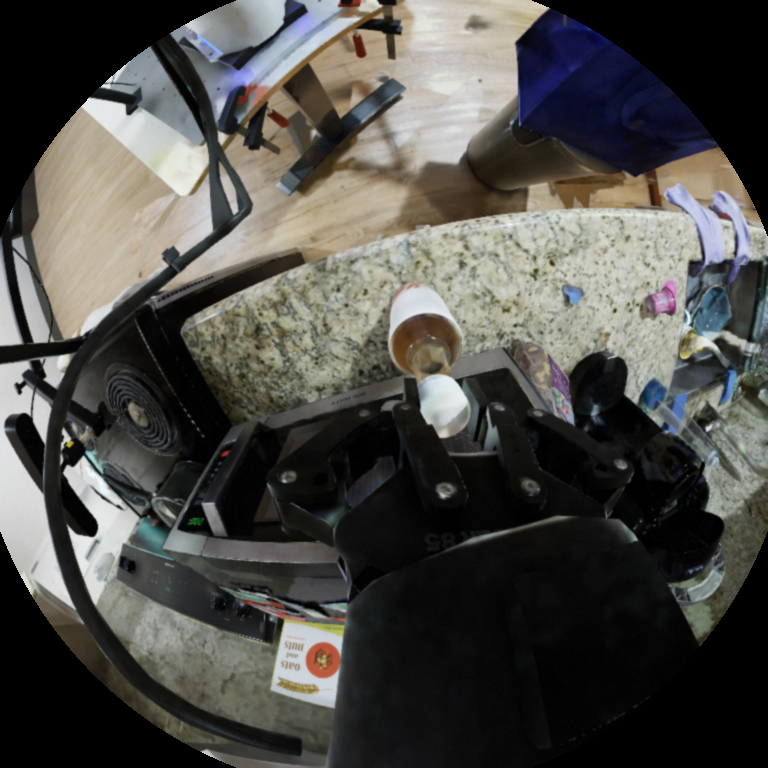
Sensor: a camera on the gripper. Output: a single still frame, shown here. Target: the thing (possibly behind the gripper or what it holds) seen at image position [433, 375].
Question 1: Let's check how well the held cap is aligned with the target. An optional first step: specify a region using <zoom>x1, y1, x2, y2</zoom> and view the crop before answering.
<zoom>340, 330, 470, 460</zoom>
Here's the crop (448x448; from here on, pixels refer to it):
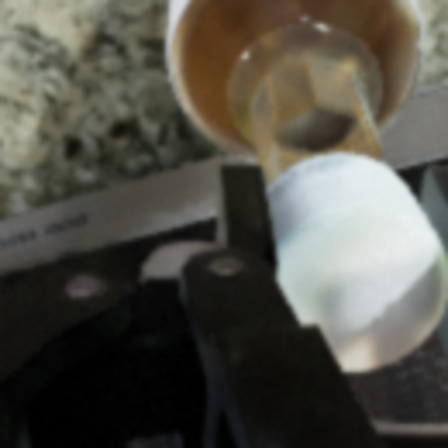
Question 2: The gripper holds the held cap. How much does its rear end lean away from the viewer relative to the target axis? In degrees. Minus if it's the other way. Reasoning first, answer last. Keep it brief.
Leading end at (336, 233)
20 mm back along its center line: (353, 287)
If it were straight, that would be at (351, 303)
The difference has a component of 14.2 px toward the viewer
At about 4.88 px/mm, that's 14.2 / 4.88 = 2.9 mm
Its rear end leans asin(2.9 / 20) = 8° that way, so its leading end points away from the viewer
So: -8
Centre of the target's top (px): (321, 156)
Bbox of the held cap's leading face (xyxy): [251, 152, 418, 308]
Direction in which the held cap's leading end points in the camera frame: [0.04, -0.38, 0.92]
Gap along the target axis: 27.2 mm
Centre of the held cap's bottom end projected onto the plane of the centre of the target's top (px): (319, 157)
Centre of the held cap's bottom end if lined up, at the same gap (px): (338, 232)
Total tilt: 9°
